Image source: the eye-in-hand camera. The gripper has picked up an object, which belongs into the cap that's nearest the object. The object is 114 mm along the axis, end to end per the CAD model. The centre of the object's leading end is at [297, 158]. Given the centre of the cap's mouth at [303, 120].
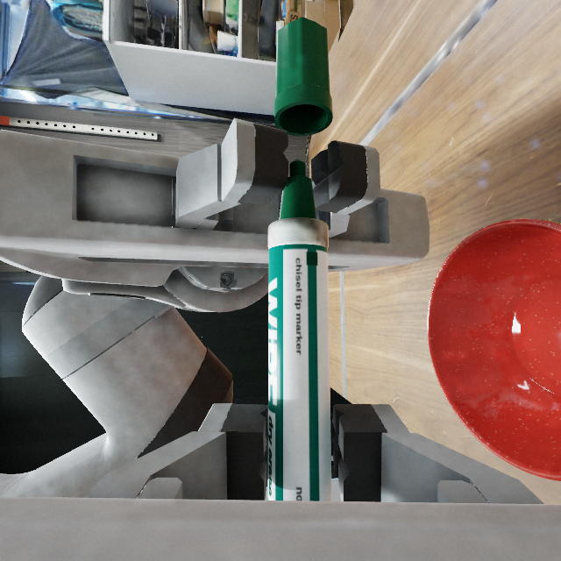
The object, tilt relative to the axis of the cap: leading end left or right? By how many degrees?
Right, 1°
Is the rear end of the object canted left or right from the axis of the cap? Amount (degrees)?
Left, 1°
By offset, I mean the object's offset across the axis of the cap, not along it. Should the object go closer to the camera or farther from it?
Farther
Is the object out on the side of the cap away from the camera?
No
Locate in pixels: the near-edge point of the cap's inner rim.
[303, 104]
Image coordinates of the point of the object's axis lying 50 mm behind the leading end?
[298, 333]
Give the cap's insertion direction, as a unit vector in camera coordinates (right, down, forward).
[-0.01, -1.00, 0.10]
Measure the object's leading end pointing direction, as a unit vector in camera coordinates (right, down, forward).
[0.00, -0.99, 0.10]
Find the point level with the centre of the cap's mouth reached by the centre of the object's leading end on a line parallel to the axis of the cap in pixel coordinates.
[296, 113]
